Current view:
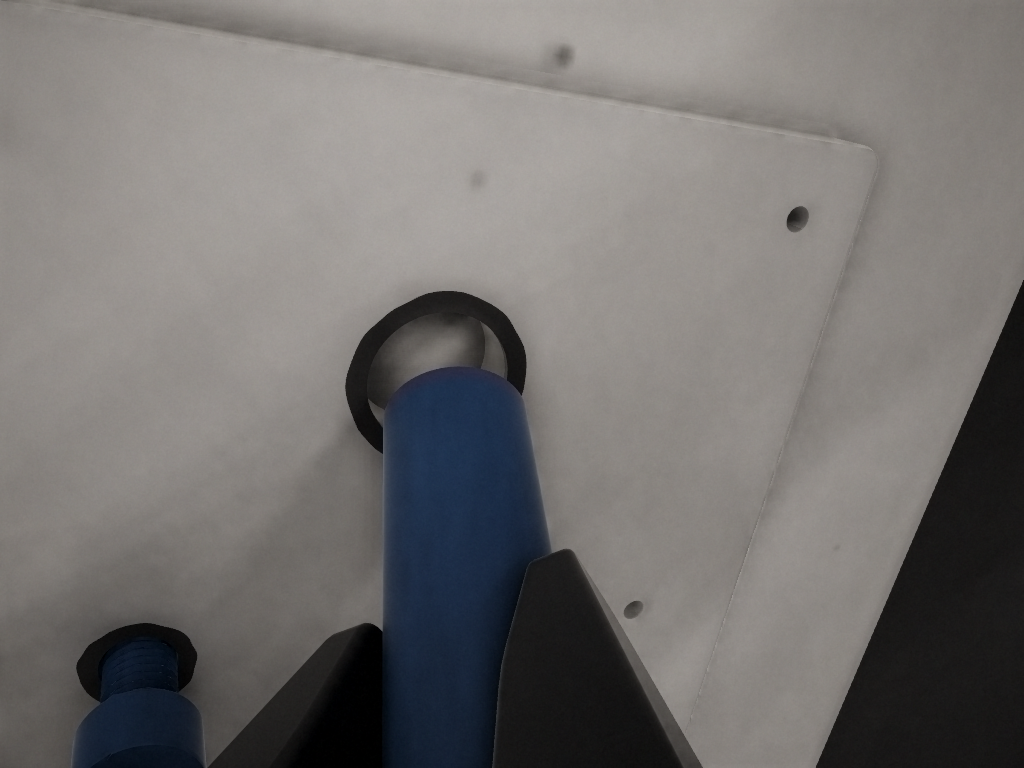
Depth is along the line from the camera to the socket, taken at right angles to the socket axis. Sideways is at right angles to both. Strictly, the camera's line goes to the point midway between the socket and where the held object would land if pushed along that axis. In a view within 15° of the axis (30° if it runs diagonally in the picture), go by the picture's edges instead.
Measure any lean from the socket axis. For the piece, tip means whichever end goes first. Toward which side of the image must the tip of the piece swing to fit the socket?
Left

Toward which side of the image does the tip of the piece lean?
Right

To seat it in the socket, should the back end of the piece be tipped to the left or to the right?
right

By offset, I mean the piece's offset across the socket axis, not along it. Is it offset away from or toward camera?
Away

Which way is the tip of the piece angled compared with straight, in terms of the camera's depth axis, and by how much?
Toward the camera, 7°
